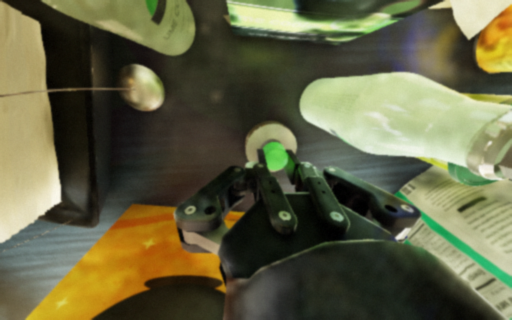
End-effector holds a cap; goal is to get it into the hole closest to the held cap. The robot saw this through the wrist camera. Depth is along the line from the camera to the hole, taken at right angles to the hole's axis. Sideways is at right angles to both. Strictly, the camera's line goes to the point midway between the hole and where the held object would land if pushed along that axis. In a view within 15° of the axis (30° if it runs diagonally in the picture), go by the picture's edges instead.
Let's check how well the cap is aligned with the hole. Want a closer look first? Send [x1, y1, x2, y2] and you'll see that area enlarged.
[220, 90, 320, 190]
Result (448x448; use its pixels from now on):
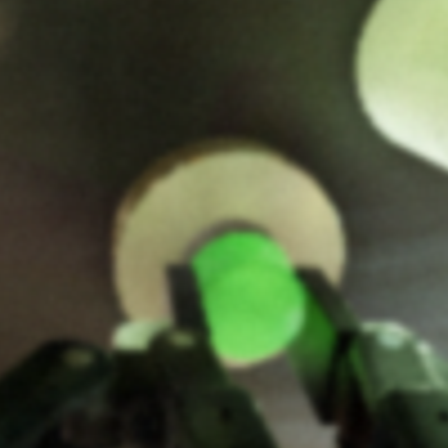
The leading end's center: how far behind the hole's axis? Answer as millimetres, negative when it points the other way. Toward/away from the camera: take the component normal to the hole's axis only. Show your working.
Leading end at (237, 279), hole at (230, 267)
Gap along the axis ≈ 11.5 mm
Pushed straight in, it lands at (228, 262)
Its miss has a component of 5.5 px toward the viewer
Scale that way ≈ 3.51 px/mm
Offset = 5.5 / 3.51 = 1.6 mm
Answer: -1.6
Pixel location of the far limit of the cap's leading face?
(256, 319)
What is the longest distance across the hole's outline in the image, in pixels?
103 px
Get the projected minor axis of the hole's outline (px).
93 px
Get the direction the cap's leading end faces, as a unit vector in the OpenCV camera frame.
[-0.08, -0.47, 0.88]
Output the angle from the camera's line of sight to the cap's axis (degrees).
27 degrees
